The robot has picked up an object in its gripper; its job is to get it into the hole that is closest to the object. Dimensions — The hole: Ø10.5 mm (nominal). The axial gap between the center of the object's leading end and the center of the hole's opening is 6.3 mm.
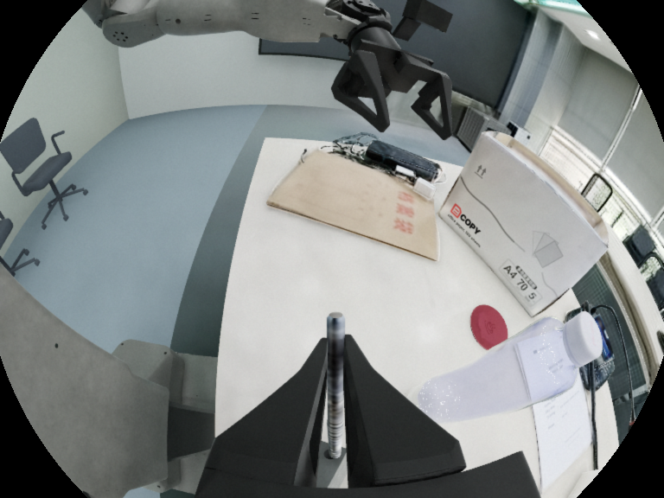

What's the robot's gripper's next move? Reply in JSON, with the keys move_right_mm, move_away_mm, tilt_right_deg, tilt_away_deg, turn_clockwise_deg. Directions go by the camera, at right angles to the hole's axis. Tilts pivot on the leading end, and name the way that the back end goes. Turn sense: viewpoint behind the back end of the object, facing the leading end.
{"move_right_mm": -3.4, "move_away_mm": 4.5, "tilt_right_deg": -2, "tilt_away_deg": 2, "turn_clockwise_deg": 0}
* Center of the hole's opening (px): (330, 454)
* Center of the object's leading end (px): (335, 454)
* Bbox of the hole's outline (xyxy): [323, 448, 337, 459]
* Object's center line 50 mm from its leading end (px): (335, 419)
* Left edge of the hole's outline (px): (323, 454)
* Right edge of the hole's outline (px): (337, 453)
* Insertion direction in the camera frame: [0.03, 0.98, 0.19]
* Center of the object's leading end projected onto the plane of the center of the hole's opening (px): (335, 458)
